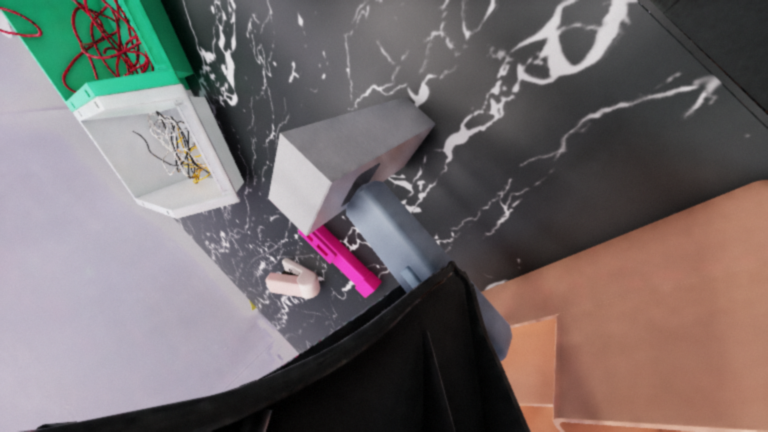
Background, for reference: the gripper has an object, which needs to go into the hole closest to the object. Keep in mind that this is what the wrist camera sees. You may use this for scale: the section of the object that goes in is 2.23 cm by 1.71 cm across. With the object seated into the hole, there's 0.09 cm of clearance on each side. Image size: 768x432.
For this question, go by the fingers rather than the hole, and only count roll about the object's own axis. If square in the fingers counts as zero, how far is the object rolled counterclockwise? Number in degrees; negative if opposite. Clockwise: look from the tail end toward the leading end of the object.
-2
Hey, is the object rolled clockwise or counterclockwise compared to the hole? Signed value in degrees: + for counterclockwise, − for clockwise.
-4
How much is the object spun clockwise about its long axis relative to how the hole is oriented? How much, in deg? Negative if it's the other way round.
4
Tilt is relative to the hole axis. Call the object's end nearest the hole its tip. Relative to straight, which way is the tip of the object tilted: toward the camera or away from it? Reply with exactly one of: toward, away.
away
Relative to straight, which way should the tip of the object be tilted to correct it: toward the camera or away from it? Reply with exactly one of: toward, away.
toward
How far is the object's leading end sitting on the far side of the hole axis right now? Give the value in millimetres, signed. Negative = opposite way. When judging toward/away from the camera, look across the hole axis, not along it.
10
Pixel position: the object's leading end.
(361, 194)
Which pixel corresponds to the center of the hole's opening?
(360, 185)
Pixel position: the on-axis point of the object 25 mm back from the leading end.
(392, 231)
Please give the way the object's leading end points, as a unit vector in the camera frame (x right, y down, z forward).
[-0.63, -0.75, 0.18]
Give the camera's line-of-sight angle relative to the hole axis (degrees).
77
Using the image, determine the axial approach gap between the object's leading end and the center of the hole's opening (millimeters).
1
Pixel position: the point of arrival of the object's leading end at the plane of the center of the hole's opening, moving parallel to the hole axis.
(359, 192)
